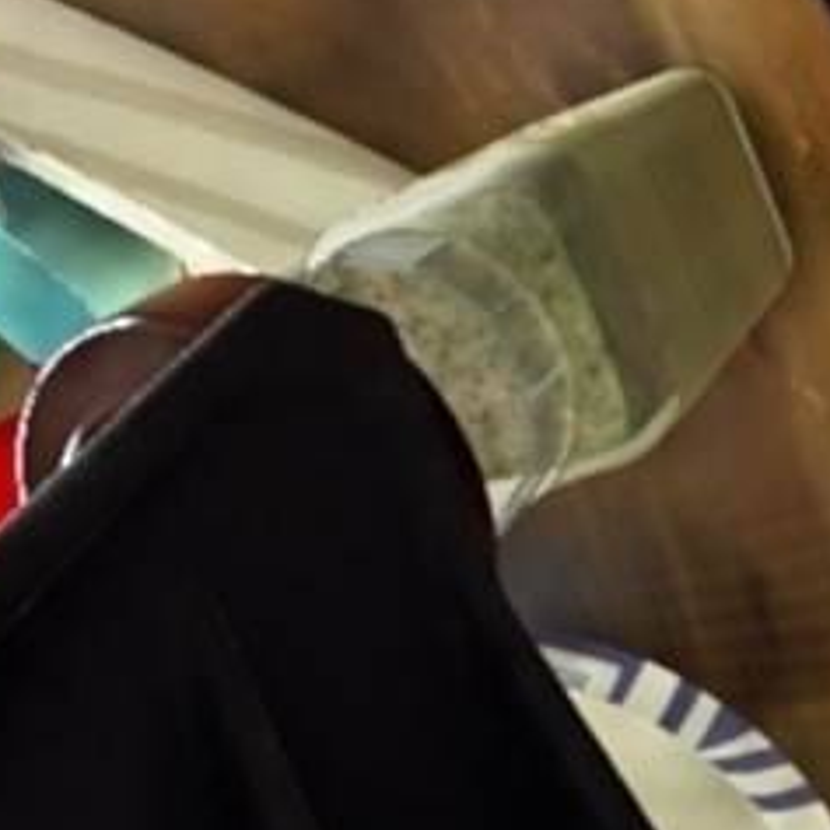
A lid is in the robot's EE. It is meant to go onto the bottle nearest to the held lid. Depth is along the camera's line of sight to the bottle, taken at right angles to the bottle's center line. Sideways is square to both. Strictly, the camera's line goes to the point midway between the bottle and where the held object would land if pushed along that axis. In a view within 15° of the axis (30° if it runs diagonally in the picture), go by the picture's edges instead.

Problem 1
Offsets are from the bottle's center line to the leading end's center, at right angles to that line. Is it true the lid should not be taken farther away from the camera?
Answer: No

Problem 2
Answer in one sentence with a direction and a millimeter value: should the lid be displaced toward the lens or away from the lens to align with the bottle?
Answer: It should be displaced 10 mm away from the lens.
